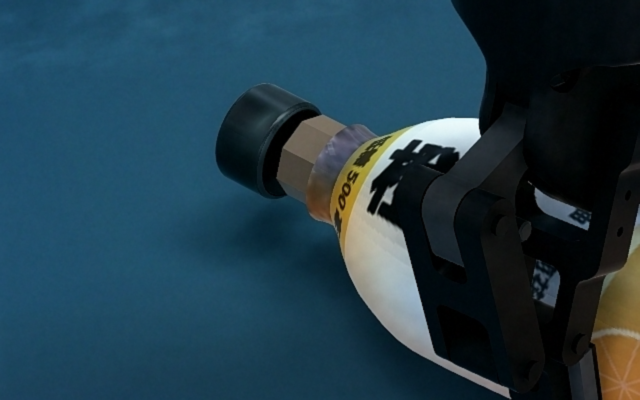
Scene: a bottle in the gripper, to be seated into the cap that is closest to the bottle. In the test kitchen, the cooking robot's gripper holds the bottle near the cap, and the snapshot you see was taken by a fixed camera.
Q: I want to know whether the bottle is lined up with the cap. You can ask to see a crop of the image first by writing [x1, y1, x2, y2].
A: [220, 60, 410, 250]
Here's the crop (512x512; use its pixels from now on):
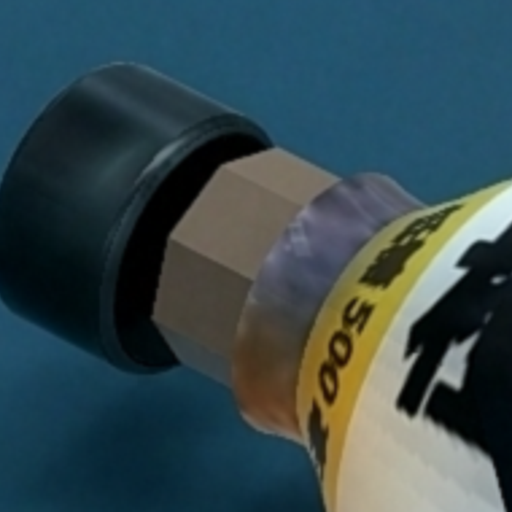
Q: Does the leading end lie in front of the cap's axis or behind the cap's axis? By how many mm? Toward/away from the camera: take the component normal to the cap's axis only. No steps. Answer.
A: In front, 1.7 mm
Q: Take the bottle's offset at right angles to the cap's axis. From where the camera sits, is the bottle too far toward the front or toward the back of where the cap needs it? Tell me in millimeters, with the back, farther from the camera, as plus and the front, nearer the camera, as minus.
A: -1.7 mm
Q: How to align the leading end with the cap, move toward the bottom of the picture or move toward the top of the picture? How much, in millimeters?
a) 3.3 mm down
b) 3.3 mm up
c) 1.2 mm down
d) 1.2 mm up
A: c
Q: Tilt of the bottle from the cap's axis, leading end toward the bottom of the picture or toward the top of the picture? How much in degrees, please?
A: 0°
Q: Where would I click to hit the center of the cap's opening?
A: (196, 250)
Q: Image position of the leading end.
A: (228, 254)
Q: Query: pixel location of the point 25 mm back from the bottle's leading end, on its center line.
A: (414, 350)
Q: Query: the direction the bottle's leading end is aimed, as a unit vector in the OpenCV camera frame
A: [-0.76, -0.40, 0.50]
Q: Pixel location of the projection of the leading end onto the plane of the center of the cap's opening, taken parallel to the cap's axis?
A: (194, 236)
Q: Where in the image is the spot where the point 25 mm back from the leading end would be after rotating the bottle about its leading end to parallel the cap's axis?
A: (415, 350)
